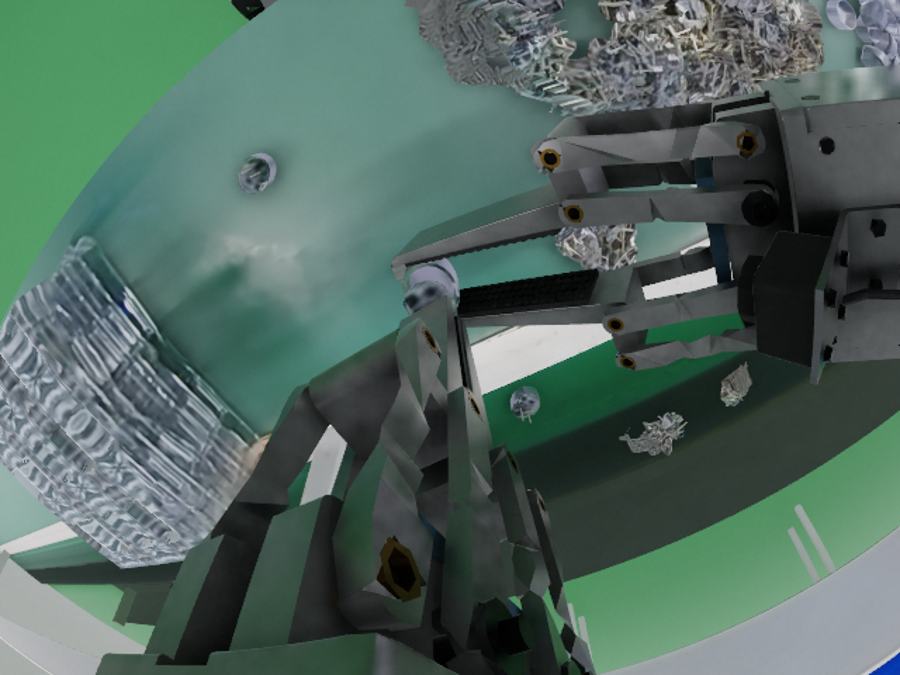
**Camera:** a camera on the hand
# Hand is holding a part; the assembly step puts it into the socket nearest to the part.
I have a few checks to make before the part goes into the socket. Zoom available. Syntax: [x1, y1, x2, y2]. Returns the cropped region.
[380, 210, 530, 360]
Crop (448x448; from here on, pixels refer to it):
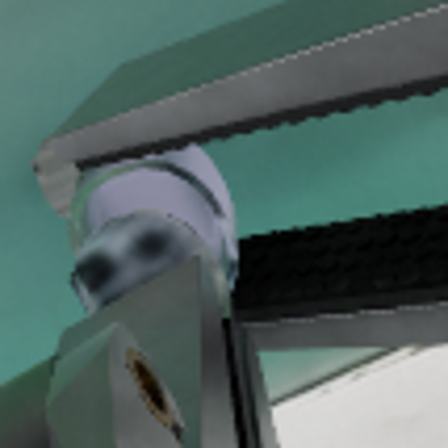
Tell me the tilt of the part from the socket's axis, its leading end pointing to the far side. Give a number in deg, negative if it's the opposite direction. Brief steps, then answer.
Leading end at (153, 290)
10 mm back along its center line: (153, 316)
If it were straight, that would be at (151, 325)
The difference has a component of 8.1 px to the near side
At about 6.53 px/mm, that's 8.1 / 6.53 = 1.2 mm
Its tail end leans asin(1.2 / 10) = 7° that way, so its leading end points to the far side
=> 7
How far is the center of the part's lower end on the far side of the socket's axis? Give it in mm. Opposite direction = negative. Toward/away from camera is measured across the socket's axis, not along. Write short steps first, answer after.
Leading end at (153, 290), socket at (154, 246)
Gap along the axis ≈ 6.8 mm
Pushed straight in, it lands at (154, 268)
Its miss has a component of 21.8 px to the far side
Scale that way ≈ 6.18 px/mm
Offset = 21.8 / 6.18 = 3.5 mm
=> 3.5
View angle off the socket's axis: 26°
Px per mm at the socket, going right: 7.0
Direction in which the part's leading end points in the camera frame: [-0.03, -0.42, 0.91]
